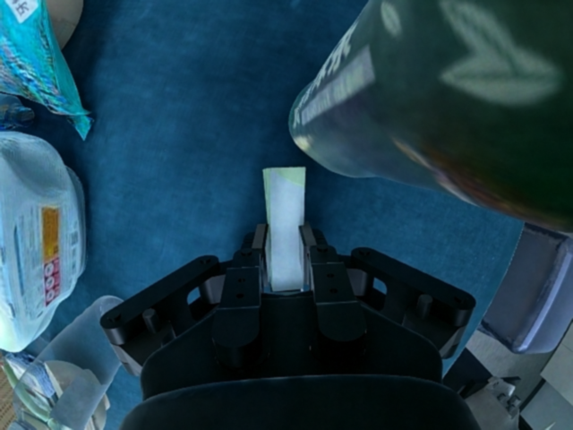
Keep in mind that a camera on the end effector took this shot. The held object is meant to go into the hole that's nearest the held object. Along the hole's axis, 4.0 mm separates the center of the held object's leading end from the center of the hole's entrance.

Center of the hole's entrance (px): [286, 287]
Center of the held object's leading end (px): [286, 287]
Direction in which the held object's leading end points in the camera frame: [0.01, 0.98, 0.20]
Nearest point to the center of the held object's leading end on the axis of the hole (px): [286, 282]
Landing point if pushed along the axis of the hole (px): [287, 292]
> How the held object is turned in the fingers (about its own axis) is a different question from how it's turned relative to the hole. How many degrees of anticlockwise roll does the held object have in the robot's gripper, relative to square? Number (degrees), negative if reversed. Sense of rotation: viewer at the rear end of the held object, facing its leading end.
7
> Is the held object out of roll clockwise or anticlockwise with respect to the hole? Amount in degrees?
5° anticlockwise
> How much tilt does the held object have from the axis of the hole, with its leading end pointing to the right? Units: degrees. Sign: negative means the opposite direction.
1
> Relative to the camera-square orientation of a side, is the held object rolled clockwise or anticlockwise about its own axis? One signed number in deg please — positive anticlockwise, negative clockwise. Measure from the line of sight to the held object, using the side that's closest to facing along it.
8
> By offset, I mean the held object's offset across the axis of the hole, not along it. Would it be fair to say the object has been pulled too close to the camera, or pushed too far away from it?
pulled
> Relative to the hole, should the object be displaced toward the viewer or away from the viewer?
Away from the viewer
